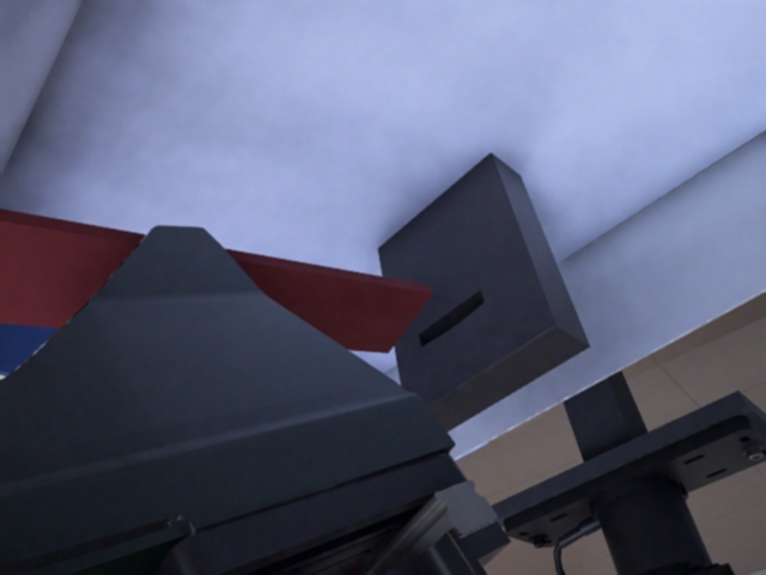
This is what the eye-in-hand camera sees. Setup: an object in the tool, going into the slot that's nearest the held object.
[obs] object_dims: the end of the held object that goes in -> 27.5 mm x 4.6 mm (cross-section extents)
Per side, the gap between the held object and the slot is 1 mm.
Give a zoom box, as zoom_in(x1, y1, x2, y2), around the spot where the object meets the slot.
zoom_in(250, 180, 540, 470)
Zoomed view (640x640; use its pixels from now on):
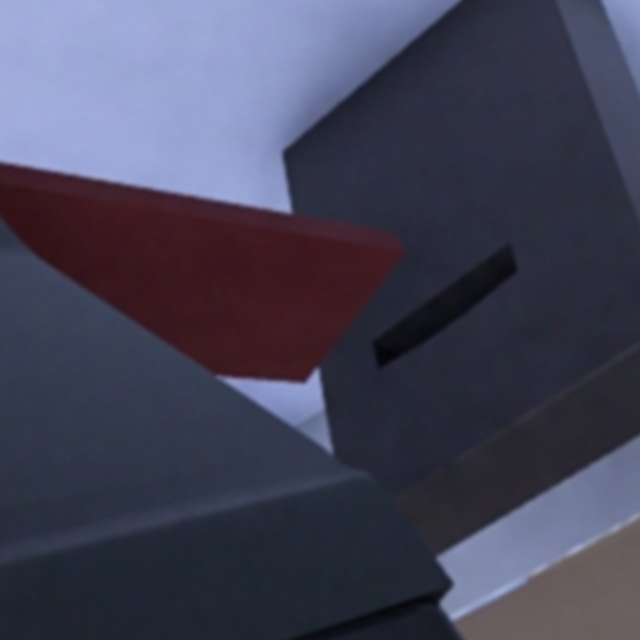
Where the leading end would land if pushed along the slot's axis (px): [450, 360]
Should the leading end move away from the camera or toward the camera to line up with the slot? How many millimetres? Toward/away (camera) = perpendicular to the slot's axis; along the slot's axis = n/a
6.6 mm away
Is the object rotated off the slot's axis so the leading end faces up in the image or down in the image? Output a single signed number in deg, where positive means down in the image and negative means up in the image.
-15
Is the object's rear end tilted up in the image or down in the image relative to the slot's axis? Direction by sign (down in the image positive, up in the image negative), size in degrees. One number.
15
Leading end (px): [349, 310]
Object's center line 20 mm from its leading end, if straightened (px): [244, 258]
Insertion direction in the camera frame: [0.72, 0.38, 0.58]
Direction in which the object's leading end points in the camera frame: [0.77, 0.12, 0.62]
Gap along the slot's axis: 21.7 mm
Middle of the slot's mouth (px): [443, 309]
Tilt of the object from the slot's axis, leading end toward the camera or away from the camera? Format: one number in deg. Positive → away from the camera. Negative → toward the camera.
5
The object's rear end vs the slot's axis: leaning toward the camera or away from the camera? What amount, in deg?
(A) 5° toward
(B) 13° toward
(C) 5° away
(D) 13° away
A
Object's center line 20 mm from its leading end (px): [236, 296]
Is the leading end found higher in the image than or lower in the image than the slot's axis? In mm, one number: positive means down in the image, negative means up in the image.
6.4
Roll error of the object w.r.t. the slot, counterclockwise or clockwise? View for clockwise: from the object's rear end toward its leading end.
Counterclockwise
